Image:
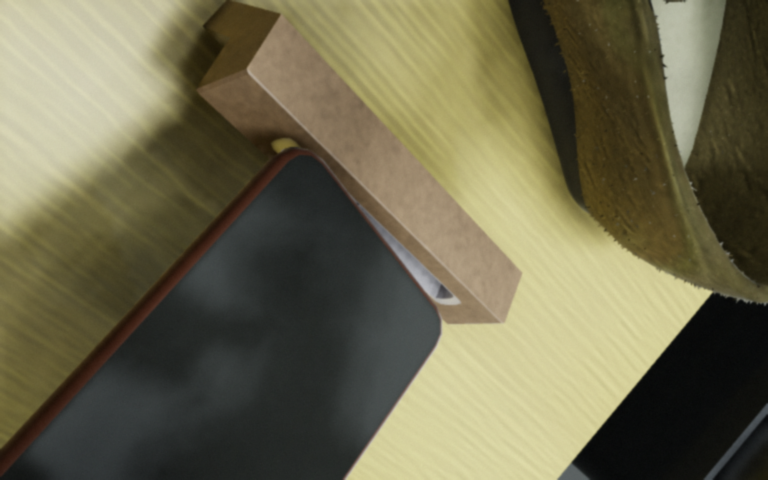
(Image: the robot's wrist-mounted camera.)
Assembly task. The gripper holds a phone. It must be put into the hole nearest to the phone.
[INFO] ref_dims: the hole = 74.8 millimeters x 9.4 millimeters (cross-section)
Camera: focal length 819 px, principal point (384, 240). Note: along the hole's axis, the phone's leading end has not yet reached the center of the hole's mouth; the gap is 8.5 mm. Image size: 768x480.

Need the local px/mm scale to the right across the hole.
3.4
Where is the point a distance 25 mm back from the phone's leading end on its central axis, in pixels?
(323, 302)
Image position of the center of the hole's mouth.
(372, 229)
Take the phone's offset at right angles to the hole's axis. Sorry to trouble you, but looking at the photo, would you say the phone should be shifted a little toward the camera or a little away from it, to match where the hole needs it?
away
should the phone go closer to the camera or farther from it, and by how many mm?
farther from the camera, 14 mm
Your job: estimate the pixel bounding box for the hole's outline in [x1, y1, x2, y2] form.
[276, 145, 456, 299]
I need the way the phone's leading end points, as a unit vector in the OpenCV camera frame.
[0.55, -0.71, 0.44]
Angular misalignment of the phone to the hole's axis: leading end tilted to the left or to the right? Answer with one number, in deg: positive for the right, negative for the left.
11.9
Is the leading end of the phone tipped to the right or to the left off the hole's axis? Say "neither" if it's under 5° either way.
right
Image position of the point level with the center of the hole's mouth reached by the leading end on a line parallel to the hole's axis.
(387, 211)
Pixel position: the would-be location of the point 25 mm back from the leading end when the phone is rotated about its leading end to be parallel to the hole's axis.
(340, 312)
